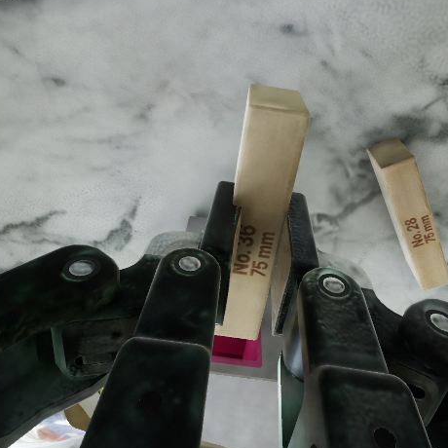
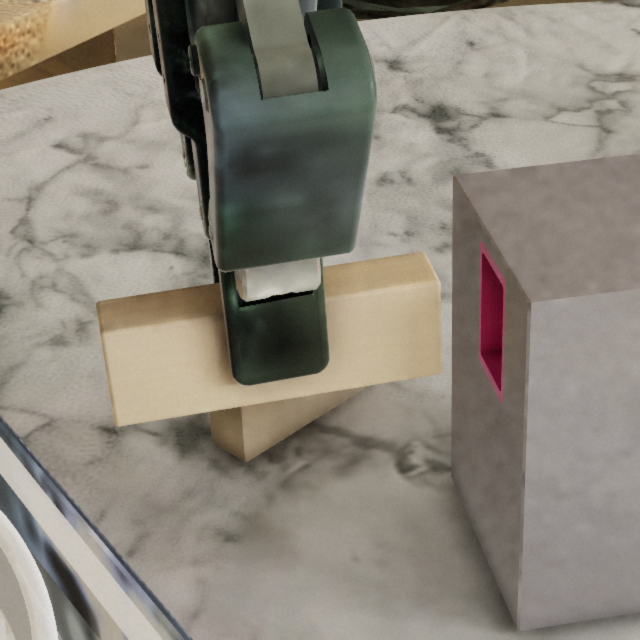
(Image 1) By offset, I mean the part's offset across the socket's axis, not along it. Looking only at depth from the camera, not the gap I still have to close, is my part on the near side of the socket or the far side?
It's on the near side.
